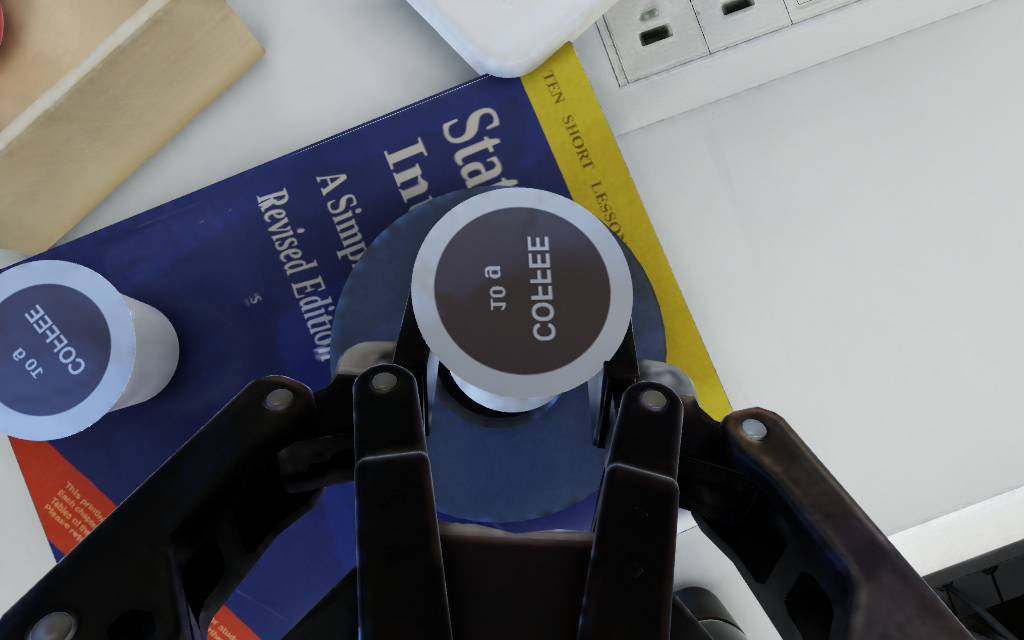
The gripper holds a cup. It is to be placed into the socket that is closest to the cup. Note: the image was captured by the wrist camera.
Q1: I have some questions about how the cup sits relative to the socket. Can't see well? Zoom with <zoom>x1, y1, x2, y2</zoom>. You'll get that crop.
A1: <zoom>340, 220, 660, 540</zoom>
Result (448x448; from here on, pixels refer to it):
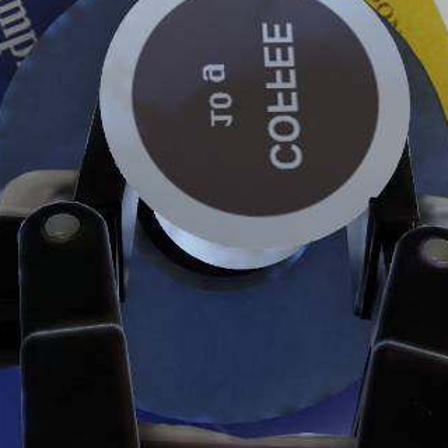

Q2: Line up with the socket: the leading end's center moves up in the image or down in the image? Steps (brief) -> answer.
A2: Leading end at (240, 177), socket at (221, 185)
Gap along the axis ≈ 12.0 mm
Pushed straight in, it lands at (239, 177)
Its miss has a component of 8.0 px up in the image
Scale that way ≈ 4.69 px/mm
Offset = 8.0 / 4.69 = 1.7 mm
=> down

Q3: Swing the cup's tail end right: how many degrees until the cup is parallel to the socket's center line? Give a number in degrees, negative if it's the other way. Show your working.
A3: Leading end at (240, 177)
30 mm back along its center line: (249, 129)
If it were straight, that would be at (240, 177)
The difference has a component of 8.7 px right
At about 5.89 px/mm, that's 8.7 / 5.89 = 1.5 mm
Its tail end leans asin(1.5 / 30) = 3° that way, so its leading end points left
=> -3

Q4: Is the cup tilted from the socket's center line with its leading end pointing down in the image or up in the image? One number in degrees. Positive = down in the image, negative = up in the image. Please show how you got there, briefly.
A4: Leading end at (240, 177)
30 mm back along its center line: (249, 129)
If it were straight, that would be at (240, 177)
The difference has a component of 47.9 px up in the image
At about 5.89 px/mm, that's 47.9 / 5.89 = 8.1 mm
Its tail end leans asin(8.1 / 30) = 16° that way, so its leading end points down in the image
=> 16

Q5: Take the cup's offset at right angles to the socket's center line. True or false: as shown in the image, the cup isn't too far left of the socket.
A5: True

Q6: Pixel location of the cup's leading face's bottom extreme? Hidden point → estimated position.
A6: (241, 270)

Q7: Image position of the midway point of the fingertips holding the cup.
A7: (248, 112)

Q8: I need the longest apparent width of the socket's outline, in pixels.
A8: 211 px

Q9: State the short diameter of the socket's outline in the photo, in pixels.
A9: 207 px

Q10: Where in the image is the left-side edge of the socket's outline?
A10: (115, 185)

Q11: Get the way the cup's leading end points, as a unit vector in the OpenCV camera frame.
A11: [-0.05, 0.31, 0.95]
